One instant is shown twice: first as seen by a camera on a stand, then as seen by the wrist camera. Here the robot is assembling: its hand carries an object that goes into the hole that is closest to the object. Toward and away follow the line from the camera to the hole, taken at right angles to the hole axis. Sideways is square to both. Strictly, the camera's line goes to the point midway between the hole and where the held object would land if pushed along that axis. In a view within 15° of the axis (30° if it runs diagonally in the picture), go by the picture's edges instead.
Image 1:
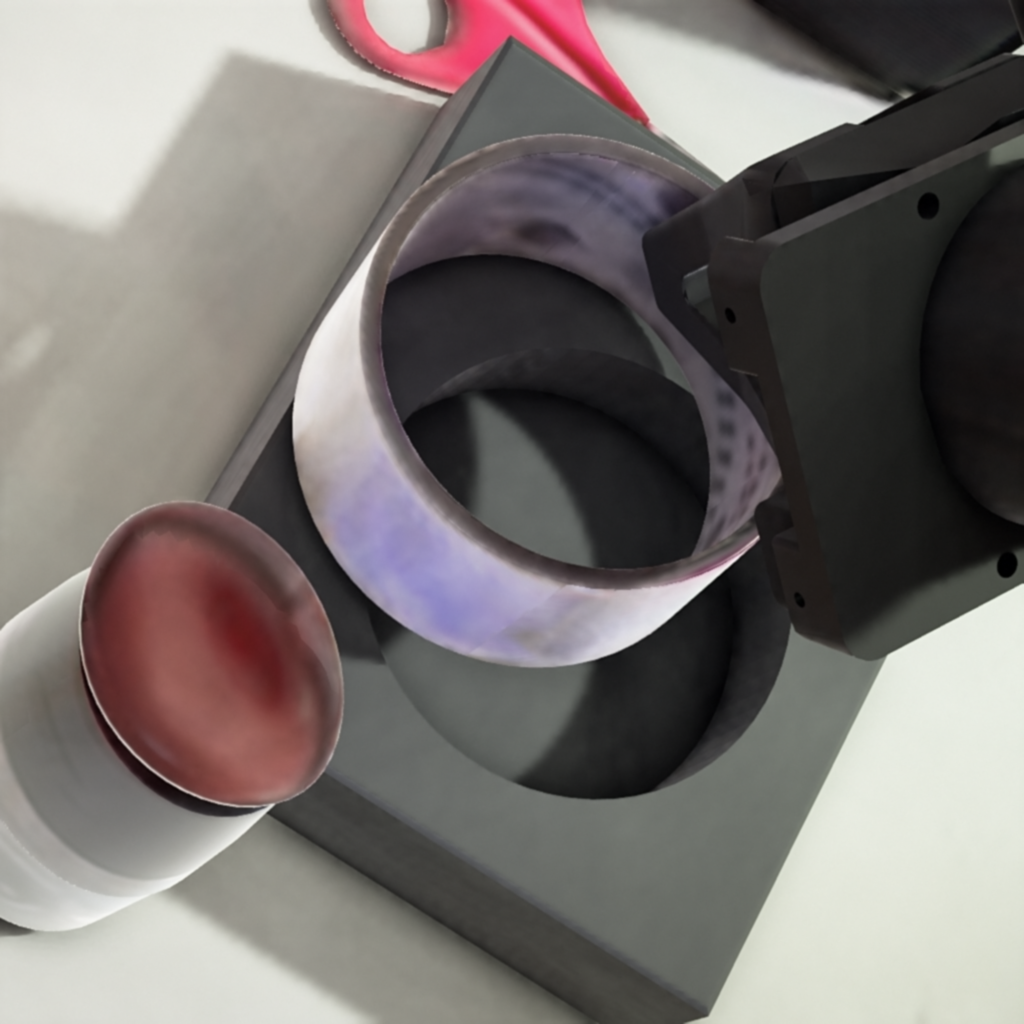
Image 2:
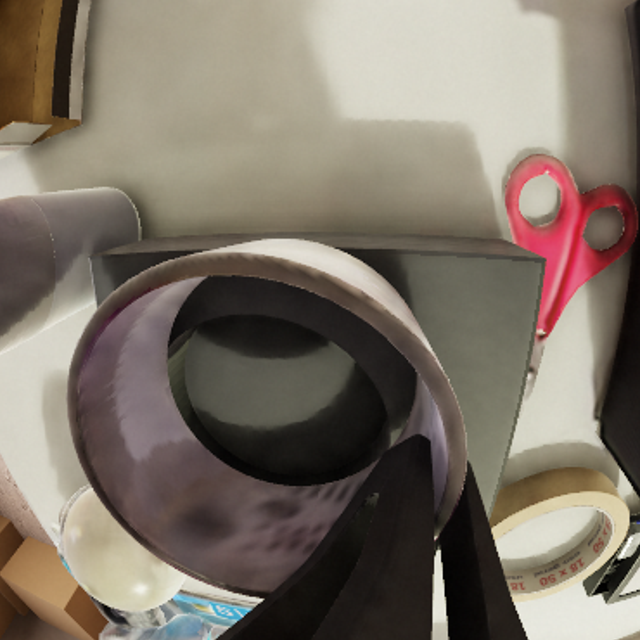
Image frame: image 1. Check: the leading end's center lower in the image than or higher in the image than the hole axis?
Higher
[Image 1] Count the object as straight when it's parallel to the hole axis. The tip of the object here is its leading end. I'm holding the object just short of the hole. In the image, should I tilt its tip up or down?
Up
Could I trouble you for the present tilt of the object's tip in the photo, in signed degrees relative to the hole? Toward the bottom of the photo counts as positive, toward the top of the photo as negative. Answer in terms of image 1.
+5°
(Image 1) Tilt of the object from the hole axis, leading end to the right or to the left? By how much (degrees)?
2° right
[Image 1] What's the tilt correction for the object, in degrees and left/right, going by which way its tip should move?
2° left
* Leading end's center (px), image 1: (513, 448)
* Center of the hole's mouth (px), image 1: (581, 570)
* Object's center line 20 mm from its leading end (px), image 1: (551, 407)
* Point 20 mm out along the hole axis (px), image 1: (625, 543)
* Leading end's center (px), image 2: (285, 383)
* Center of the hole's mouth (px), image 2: (262, 434)
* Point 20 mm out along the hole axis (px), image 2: (244, 475)
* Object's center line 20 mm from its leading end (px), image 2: (270, 418)
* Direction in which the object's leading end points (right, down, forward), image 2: [-0.01, -0.28, 0.96]
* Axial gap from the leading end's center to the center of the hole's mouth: 4.5 mm
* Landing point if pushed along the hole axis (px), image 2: (288, 376)
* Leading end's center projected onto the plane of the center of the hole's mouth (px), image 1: (504, 455)
